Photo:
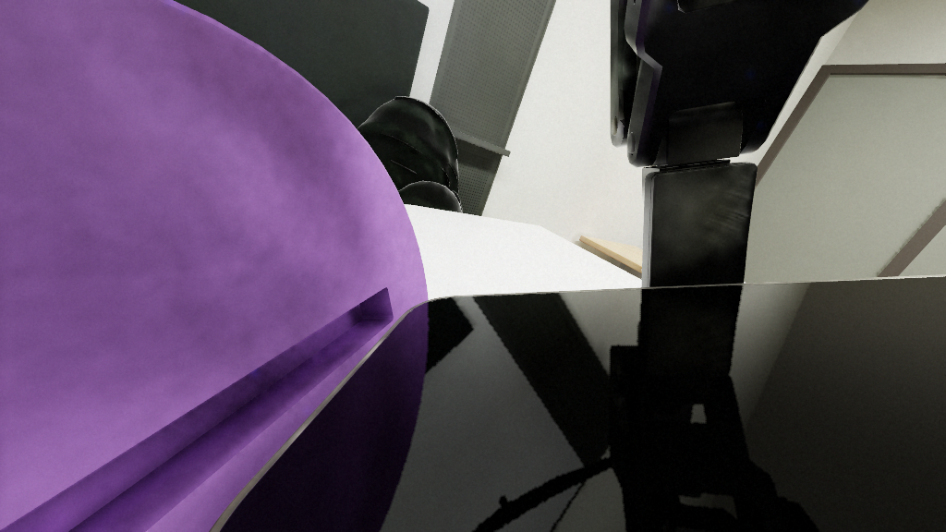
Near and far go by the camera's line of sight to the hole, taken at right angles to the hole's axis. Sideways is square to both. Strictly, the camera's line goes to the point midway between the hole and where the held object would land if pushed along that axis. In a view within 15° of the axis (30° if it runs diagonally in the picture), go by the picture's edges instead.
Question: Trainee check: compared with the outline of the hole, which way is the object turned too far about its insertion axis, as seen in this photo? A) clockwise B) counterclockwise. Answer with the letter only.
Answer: B

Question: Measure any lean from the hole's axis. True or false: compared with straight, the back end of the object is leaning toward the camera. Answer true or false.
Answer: false

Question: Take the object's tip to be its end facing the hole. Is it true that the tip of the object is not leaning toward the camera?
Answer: No

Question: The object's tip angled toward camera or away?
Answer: toward

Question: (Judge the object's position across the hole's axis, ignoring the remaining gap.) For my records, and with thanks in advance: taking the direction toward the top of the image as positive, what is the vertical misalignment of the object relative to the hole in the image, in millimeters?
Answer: -2.4 mm

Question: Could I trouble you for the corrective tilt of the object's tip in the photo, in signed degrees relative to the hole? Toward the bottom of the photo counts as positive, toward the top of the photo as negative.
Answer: -3°

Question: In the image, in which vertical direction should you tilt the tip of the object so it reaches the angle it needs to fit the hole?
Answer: Up

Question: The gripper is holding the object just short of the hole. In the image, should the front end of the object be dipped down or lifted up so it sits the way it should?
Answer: up

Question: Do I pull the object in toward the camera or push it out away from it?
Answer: Pull it in toward the camera, 2.0 mm.

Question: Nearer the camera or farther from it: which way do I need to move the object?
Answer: Nearer the camera.
